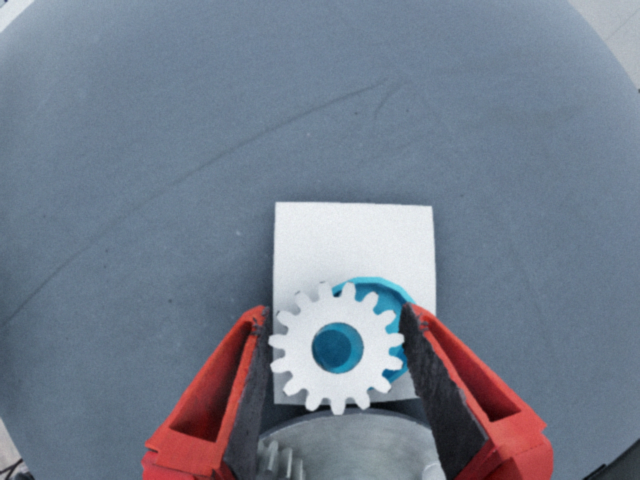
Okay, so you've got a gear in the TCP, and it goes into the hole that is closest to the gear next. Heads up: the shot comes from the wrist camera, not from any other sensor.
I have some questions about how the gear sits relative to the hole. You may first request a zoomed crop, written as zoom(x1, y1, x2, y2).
zoom(160, 220, 420, 480)
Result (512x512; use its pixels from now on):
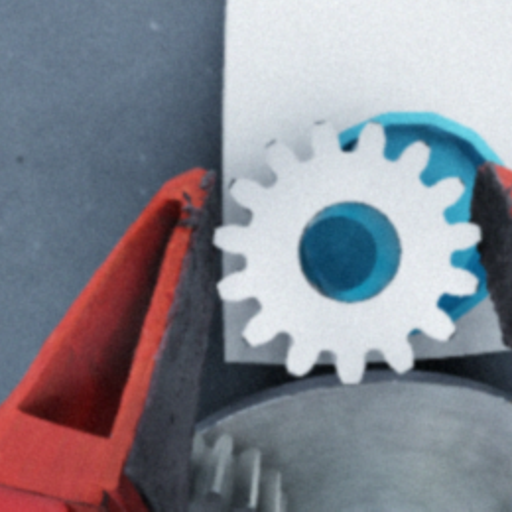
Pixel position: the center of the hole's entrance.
(408, 226)
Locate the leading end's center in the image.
(338, 253)
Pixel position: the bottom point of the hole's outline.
(406, 325)
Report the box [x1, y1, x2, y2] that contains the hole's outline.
[304, 123, 507, 324]
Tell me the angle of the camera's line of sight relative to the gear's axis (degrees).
4.1 degrees
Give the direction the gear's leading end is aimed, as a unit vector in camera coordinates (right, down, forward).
[-0.03, 0.38, 0.92]
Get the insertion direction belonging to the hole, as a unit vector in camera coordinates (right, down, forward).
[-0.04, 0.15, 0.99]
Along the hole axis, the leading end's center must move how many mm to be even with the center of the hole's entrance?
9.5 mm
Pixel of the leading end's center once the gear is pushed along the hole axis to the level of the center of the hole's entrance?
(334, 244)
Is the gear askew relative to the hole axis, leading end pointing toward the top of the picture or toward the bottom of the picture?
Down
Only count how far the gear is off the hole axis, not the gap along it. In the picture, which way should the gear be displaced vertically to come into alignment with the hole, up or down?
Up
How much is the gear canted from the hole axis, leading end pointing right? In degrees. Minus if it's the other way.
0.4
